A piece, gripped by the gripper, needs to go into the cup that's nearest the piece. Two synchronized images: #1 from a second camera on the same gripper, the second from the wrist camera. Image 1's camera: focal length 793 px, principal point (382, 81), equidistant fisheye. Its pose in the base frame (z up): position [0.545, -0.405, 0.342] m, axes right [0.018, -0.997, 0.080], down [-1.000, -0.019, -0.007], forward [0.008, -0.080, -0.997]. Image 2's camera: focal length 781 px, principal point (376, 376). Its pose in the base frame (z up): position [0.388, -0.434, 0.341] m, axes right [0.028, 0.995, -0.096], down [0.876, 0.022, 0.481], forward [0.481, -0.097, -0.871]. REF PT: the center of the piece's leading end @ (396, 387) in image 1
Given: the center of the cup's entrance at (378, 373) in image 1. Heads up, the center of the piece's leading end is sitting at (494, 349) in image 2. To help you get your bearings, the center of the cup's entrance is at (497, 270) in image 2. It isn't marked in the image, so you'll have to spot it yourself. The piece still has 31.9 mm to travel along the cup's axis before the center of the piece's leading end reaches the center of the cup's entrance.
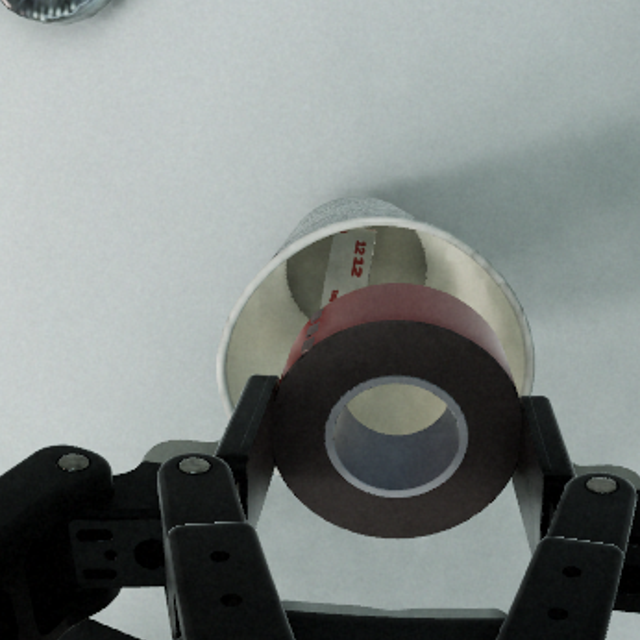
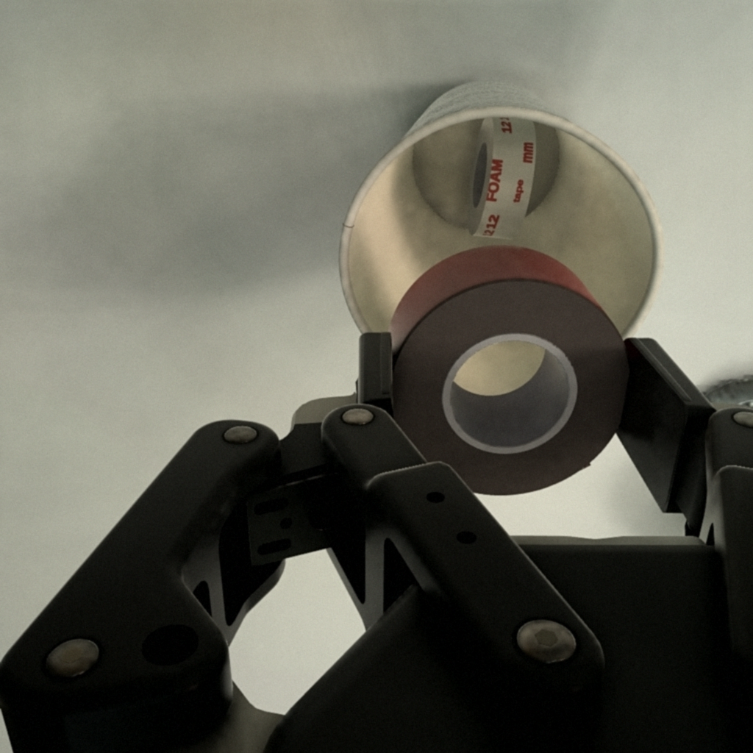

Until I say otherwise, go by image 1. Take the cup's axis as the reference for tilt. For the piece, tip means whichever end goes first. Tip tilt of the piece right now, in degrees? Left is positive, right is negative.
-6.5°
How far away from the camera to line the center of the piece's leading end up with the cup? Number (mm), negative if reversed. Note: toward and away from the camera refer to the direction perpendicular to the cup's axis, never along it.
7.8
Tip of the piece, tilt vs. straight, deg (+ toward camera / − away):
1.9°
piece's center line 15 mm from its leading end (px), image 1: (395, 415)
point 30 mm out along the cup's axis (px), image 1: (388, 416)
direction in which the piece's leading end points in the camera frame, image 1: [0.02, -0.05, 1.00]
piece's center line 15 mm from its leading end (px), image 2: (503, 375)
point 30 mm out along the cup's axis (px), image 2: (502, 315)
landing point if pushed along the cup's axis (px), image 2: (490, 298)
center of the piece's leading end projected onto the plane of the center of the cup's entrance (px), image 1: (385, 344)
